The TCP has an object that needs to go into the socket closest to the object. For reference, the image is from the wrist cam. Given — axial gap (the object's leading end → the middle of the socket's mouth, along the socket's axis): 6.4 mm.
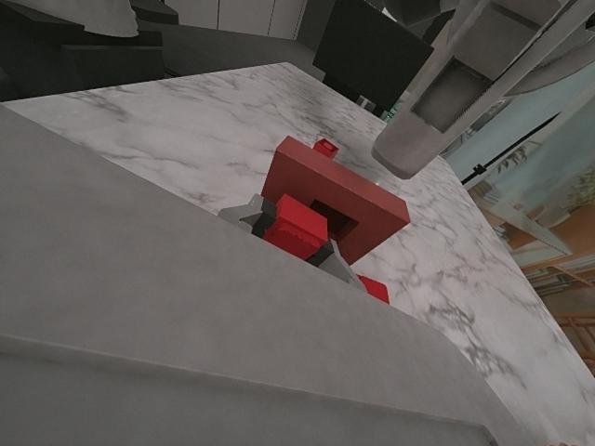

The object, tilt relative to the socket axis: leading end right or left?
left
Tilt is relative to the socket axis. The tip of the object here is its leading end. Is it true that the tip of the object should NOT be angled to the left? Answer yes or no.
yes
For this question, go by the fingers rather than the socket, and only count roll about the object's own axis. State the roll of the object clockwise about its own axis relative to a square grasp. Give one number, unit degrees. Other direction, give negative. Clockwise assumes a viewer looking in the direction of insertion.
-2
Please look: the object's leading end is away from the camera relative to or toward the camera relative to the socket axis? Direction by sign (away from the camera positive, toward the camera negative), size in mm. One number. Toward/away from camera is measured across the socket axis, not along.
-1.4
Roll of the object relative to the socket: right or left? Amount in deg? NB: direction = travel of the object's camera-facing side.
11 degrees right
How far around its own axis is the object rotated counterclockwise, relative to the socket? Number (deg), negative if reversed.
-11
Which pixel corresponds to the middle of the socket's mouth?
(325, 226)
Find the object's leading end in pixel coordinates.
(292, 220)
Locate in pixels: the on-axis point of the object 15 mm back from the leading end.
(290, 238)
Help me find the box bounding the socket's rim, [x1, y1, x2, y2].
[295, 198, 360, 248]
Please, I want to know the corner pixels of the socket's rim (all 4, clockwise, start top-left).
(314, 198), (360, 222), (333, 248), (295, 228)
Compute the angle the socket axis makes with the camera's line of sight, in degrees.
44
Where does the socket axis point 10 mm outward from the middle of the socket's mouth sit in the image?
(322, 236)
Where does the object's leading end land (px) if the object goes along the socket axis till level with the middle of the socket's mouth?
(295, 214)
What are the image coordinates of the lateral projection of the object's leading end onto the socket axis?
(323, 232)
